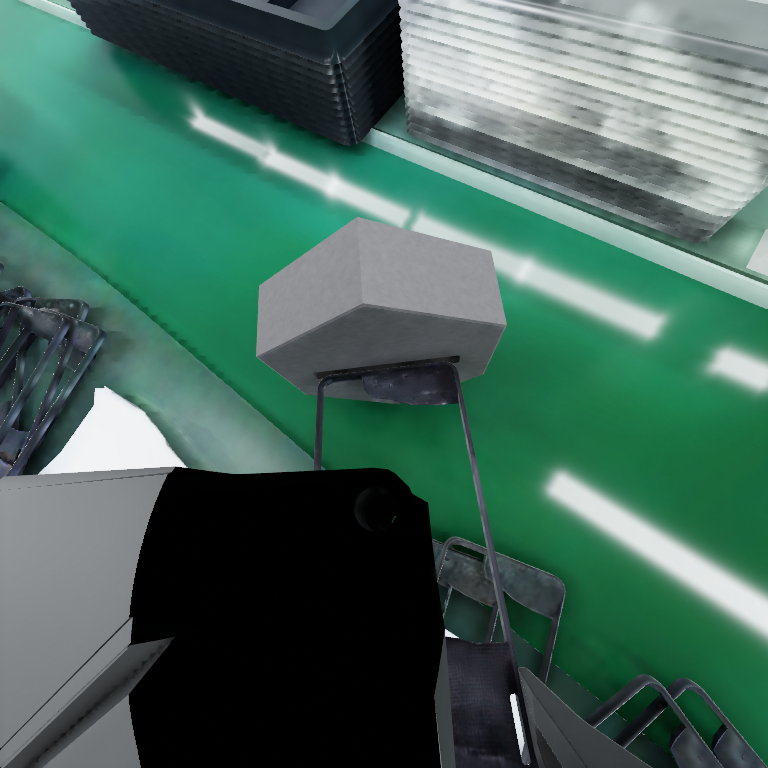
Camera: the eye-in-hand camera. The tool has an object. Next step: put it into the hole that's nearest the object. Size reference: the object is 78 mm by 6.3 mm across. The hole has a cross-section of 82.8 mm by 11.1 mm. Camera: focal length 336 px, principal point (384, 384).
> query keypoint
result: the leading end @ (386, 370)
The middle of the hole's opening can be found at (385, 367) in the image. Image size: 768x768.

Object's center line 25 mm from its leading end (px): (389, 409)
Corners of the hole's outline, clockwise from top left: (312, 372), (460, 355), (458, 362), (318, 379)
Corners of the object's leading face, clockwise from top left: (323, 374), (450, 359), (449, 366), (326, 380)
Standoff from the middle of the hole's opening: 2 mm
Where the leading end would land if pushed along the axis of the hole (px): (386, 367)

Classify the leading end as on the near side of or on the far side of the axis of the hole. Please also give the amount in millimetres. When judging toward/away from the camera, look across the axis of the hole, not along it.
0 mm

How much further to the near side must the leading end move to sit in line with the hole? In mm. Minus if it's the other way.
0

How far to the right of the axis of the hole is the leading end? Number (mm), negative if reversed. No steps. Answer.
0

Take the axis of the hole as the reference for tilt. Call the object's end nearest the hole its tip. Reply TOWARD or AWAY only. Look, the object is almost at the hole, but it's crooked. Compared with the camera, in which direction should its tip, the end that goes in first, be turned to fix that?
TOWARD

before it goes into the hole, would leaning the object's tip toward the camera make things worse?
no
